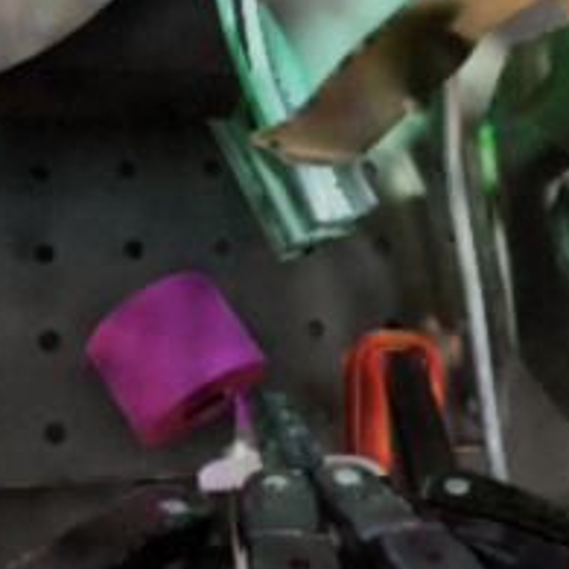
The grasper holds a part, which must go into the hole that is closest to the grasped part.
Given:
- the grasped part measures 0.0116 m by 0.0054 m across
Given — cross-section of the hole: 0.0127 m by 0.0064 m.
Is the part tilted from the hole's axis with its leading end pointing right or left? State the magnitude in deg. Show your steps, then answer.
Leading end at (231, 443)
10 mm back along its center line: (254, 479)
If it were straight, that would be at (254, 479)
The difference has a component of 0.4 px left
At about 4.33 px/mm, that's 0.4 / 4.33 = 0.1 mm
Its tail end leans asin(0.1 / 10) = 1° that way, so its leading end points right
Answer: right, 1 degree

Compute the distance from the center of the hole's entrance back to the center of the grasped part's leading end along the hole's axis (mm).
11.8 mm

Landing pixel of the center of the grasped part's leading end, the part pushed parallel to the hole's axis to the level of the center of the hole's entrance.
(204, 402)

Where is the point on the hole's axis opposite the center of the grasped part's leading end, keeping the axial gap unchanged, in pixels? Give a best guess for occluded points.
(232, 444)

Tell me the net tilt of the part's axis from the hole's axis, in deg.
1 degree
